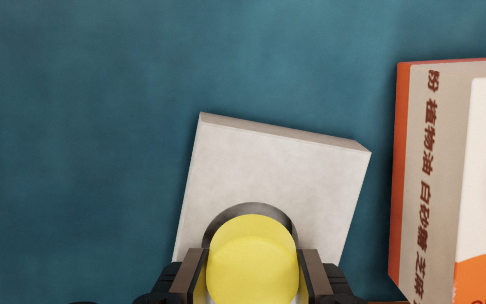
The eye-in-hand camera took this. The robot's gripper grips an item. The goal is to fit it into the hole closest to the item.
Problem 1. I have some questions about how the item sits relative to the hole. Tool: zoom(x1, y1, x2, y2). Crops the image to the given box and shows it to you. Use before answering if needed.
zoom(170, 134, 340, 304)
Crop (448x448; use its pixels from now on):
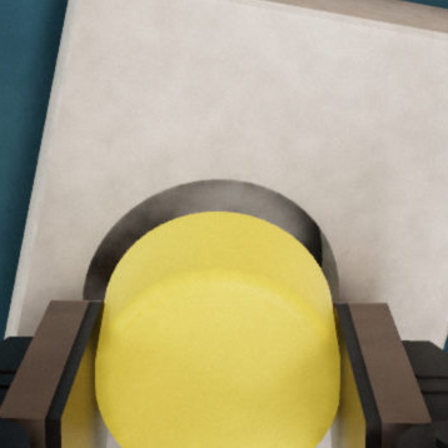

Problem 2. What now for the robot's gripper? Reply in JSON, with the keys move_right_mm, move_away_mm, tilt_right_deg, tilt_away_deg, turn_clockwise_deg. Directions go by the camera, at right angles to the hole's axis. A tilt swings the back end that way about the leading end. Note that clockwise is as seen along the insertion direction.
{"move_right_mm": -0.2, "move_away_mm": -0.7, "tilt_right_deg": 8, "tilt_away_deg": 2, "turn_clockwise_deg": 0}

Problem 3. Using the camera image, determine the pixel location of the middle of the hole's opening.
(212, 299)

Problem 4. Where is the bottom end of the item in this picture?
(218, 315)

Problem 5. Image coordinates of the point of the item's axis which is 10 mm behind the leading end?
(217, 355)

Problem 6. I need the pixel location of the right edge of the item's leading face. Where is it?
(330, 291)

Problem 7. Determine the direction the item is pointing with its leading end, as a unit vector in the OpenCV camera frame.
[0.02, -0.29, 0.96]

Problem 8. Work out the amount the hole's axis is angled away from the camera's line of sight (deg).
29

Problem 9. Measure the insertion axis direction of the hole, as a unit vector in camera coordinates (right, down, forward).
[-0.12, -0.28, 0.95]

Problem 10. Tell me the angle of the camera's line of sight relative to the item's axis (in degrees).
29

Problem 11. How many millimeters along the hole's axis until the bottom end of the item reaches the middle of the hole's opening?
3.4 mm

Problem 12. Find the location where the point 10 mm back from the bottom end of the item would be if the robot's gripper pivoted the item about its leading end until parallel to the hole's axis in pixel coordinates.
(228, 354)

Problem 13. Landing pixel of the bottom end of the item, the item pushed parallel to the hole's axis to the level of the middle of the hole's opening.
(214, 303)

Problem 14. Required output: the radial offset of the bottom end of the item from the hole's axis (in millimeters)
0.7

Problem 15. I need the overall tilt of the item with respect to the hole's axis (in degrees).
8
